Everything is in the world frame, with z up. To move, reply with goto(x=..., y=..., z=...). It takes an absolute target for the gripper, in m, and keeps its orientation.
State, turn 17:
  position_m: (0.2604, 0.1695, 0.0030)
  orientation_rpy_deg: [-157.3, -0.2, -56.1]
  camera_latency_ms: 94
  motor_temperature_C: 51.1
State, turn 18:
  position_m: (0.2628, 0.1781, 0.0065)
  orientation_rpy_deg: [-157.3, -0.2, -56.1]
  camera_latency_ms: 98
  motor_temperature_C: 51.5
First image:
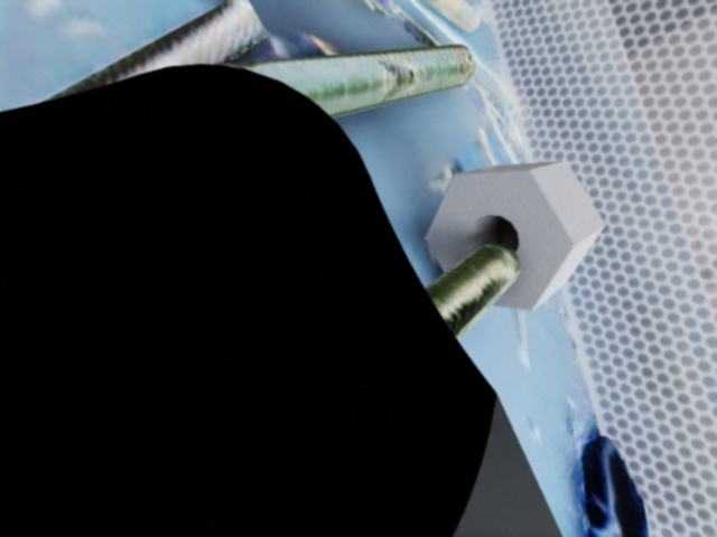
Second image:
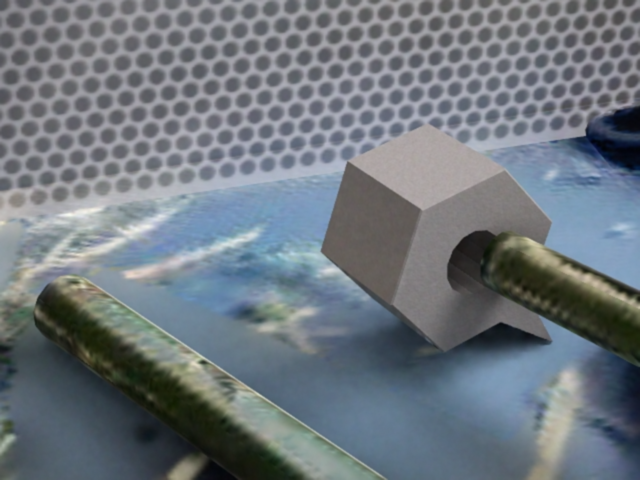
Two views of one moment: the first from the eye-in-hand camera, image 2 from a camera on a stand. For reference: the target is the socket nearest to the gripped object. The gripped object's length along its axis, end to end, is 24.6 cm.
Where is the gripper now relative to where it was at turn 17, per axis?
(0.0024, 0.0086, 0.0035)
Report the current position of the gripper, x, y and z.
(0.2628, 0.1781, 0.0065)
